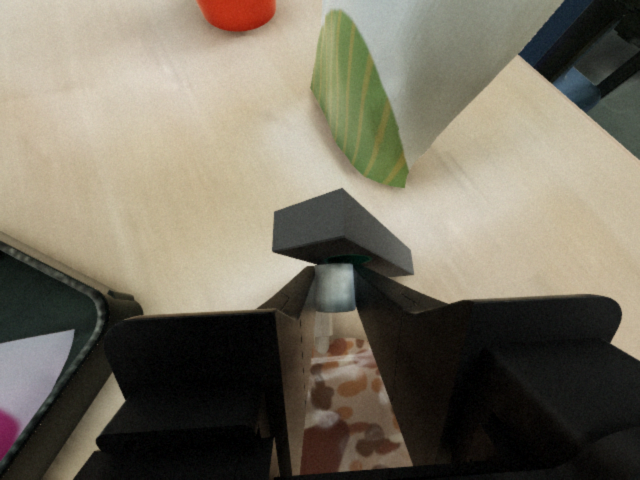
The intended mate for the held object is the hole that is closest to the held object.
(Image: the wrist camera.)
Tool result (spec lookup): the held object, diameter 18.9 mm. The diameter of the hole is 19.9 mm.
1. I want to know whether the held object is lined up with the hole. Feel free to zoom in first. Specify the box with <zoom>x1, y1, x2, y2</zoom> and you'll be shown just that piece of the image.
<zoom>250, 210, 390, 350</zoom>
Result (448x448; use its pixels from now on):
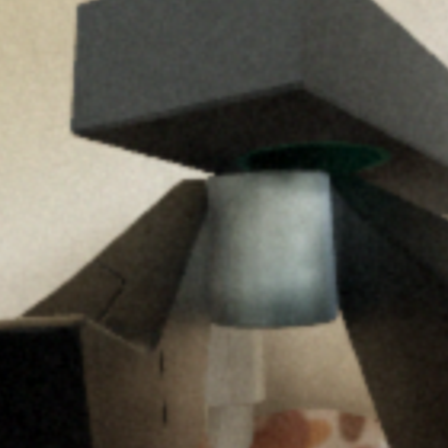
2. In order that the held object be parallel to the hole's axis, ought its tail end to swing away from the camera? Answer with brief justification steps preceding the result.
If it were straight, the held object would be seen about 79° from end-on
It's seen about 84° from end-on
Its tail end leans 84 - 79 = 5° away from the camera, so its leading end points towards the camera
So: No
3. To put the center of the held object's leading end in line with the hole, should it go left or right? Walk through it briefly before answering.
Leading end at (266, 175), hole at (312, 160)
Gap along the axis ≈ 1.2 mm
Pushed straight in, it lands at (266, 167)
Its miss has a component of 46.3 px left
Scale that way ≈ 6.68 px/mm
Offset = 46.3 / 6.68 = 6.9 mm
So: Right
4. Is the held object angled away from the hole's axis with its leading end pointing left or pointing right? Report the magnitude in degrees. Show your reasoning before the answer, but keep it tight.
Leading end at (266, 175)
20 mm back along its center line: (272, 311)
If it were straight, that would be at (270, 311)
The difference has a component of 1.7 px right
At about 6.88 px/mm, that's 1.7 / 6.88 = 0.2 mm
Its tail end leans asin(0.2 / 20) = 1° that way, so its leading end points left
So: 1° left
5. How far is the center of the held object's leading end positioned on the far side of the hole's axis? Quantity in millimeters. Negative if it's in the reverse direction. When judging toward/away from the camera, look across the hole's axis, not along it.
3.9
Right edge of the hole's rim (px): (381, 158)
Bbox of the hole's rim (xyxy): [244, 144, 381, 174]
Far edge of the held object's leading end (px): (268, 180)
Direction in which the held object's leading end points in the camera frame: [-0.03, -0.98, 0.21]
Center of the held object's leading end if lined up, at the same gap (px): (312, 168)
